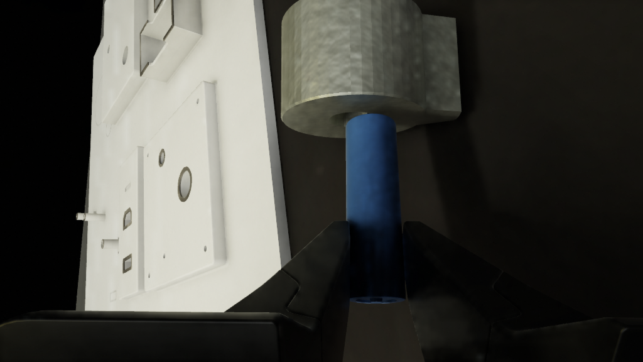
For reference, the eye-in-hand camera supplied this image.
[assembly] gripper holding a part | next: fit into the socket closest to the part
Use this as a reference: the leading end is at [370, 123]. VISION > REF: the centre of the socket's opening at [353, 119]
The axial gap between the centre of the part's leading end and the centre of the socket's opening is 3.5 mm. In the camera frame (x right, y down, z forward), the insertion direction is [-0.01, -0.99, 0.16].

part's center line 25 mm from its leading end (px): [373, 204]
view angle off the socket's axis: 73°
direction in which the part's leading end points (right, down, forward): [0.01, -0.93, 0.37]
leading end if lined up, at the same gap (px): [353, 130]
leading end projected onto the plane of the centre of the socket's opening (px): [370, 111]

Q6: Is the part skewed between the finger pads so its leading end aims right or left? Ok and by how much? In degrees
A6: 0°

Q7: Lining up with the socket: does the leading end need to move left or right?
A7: left

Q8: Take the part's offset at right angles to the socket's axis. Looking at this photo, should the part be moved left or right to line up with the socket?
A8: It should be moved left.

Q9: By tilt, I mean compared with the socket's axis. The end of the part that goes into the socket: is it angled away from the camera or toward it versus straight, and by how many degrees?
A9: Away from the camera, 13°

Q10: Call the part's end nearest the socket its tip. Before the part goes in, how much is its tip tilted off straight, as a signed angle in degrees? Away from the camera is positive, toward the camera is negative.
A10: +13°

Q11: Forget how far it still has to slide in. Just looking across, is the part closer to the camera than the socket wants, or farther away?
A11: closer

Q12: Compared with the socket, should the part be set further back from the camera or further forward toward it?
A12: Further back
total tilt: 13°
